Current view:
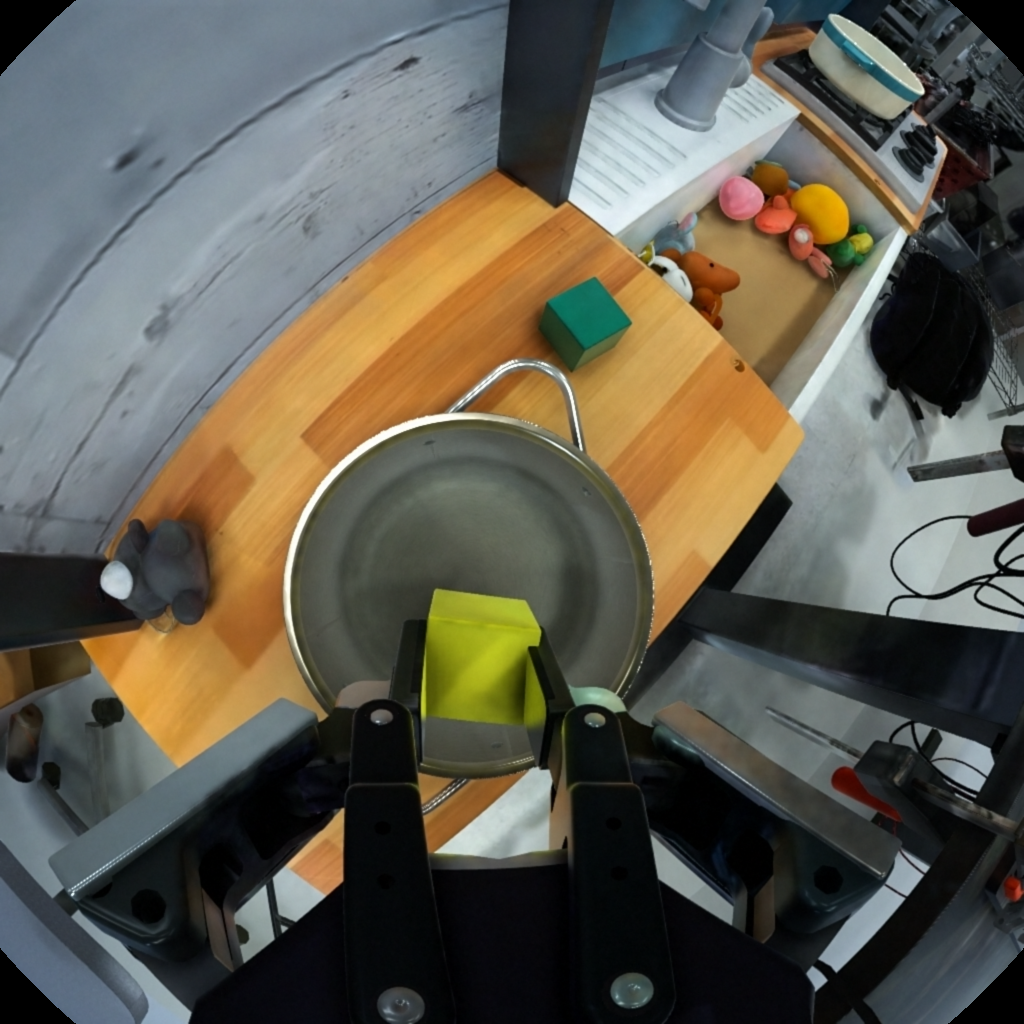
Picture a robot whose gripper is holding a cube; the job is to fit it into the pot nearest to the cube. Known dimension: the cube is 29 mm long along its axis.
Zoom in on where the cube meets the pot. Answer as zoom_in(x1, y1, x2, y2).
zoom_in(140, 340, 770, 970)
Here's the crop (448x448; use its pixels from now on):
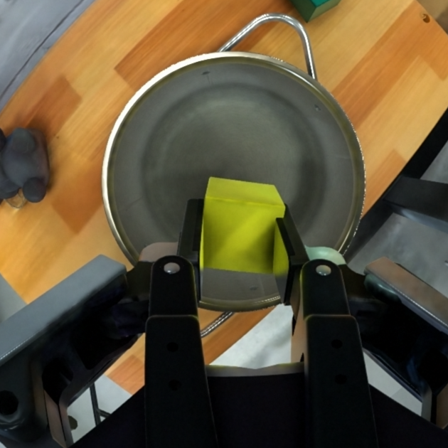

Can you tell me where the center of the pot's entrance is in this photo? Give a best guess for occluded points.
(233, 188)

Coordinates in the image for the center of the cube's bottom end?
(237, 211)

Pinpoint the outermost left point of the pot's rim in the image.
(105, 185)

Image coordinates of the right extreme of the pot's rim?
(361, 185)

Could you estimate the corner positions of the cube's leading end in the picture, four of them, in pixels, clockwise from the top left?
(209, 176), (274, 184), (264, 243), (202, 236)

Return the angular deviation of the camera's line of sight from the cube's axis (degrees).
20

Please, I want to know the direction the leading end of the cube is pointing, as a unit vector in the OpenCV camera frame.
[-0.11, -0.08, 0.99]

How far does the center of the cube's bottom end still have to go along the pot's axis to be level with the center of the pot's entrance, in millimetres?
Can't tell exactly from nearly end-on: roughly 1 to 17 mm. A look from the side would settle it.

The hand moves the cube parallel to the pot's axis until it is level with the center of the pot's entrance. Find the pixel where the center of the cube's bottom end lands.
(237, 209)

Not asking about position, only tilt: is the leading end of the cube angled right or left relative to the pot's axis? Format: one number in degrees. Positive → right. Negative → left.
-1

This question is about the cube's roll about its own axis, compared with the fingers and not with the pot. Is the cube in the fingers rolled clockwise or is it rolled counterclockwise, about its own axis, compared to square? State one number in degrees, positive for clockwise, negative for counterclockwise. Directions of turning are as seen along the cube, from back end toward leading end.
6

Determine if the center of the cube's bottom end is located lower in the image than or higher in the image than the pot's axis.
lower

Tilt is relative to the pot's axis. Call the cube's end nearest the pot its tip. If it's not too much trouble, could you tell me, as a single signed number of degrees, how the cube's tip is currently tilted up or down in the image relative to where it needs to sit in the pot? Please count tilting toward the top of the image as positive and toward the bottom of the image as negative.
+8°

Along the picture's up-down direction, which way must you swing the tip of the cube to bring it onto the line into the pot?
Downward
